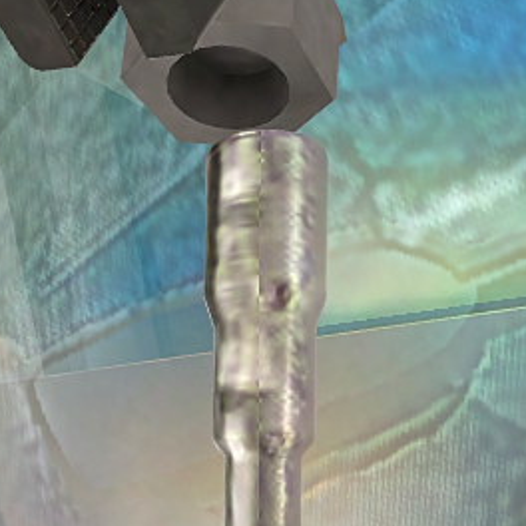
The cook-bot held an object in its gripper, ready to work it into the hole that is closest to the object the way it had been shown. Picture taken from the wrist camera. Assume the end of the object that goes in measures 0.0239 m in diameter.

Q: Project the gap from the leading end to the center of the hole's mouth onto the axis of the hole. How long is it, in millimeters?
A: 16 mm

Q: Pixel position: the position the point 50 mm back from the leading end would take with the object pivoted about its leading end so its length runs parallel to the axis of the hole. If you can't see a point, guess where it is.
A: (246,399)

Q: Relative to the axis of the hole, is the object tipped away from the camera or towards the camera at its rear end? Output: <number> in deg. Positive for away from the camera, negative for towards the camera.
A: 7.6

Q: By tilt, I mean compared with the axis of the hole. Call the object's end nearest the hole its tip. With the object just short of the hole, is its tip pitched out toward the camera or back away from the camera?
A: Out toward the camera

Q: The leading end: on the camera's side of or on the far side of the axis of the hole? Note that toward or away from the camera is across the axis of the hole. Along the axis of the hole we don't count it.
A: camera's side

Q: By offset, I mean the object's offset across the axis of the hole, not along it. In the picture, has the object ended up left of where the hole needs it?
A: No

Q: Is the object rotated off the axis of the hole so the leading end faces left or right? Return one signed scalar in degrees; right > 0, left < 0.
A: -4.3

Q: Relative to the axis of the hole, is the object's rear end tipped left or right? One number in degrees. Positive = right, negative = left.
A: 4.3

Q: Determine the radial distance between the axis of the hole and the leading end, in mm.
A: 9 mm
